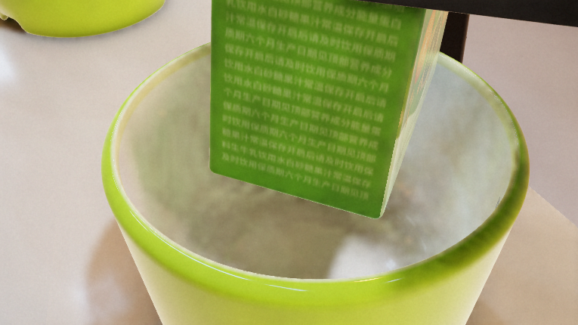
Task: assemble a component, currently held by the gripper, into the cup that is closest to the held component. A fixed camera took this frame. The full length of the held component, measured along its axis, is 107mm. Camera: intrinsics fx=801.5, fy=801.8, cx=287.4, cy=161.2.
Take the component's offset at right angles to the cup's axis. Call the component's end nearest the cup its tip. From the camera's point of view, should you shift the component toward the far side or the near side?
The far side
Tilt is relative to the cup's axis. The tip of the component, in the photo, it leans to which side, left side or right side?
left
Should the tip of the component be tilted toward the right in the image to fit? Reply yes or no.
yes
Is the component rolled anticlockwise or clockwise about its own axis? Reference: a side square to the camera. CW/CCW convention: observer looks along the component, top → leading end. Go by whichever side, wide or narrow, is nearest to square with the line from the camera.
Clockwise
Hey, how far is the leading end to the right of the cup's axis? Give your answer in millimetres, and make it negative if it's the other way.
4.4
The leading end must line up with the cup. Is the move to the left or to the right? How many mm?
4.4 mm left
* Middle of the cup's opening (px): (313, 129)
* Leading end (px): (331, 119)
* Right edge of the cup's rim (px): (513, 132)
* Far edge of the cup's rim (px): (317, 26)
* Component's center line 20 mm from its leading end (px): (340, 53)
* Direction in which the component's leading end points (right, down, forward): [-0.08, 0.76, 0.65]
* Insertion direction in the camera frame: [0.01, 0.76, 0.65]
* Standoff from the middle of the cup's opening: 4.1 mm
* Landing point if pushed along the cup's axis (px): (330, 132)
